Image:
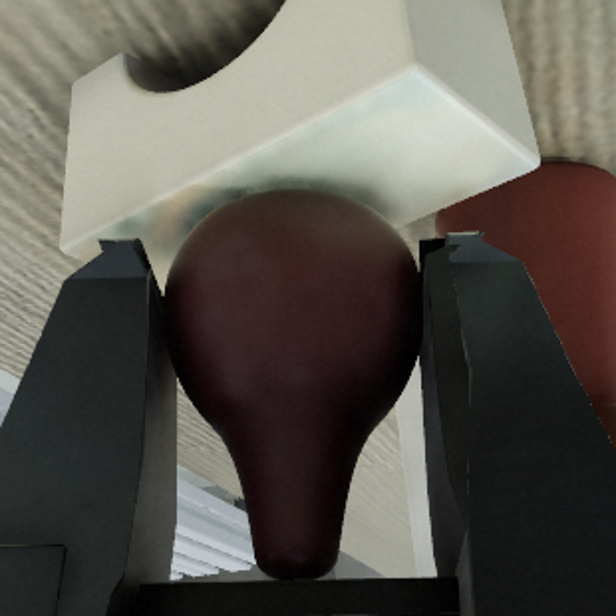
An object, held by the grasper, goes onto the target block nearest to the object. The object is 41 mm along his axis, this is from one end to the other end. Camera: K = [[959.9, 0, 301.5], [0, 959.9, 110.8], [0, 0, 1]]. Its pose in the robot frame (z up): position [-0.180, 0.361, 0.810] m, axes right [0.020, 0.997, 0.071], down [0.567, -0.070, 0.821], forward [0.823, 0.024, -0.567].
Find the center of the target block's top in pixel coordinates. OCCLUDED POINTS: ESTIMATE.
[291, 213]

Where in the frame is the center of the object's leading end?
[293, 250]

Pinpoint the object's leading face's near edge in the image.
[289, 184]

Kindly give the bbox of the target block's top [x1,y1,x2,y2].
[54, 67, 546, 311]

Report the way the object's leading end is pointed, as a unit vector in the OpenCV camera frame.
[-0.01, -0.75, 0.66]

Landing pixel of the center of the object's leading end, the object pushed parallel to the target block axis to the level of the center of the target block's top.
[291, 224]

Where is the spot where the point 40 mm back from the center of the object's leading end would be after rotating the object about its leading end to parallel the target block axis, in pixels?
[317, 580]

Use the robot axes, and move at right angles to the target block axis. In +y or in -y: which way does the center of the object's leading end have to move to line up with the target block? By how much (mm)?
0 mm

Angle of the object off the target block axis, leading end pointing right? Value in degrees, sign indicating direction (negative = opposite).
3

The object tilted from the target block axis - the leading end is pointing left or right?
Right

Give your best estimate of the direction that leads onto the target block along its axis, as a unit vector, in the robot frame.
[0.00, 0.00, -1.00]

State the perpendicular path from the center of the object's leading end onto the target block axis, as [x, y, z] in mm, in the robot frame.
[-3.1, 0.1, 0.0]

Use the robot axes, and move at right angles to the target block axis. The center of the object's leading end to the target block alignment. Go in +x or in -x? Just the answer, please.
-x

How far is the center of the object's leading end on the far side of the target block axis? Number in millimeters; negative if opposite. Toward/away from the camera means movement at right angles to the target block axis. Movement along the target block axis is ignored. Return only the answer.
3

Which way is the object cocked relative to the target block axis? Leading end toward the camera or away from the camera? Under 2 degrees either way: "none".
Away

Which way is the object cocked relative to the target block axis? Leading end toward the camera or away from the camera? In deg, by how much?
Away, 7 degrees
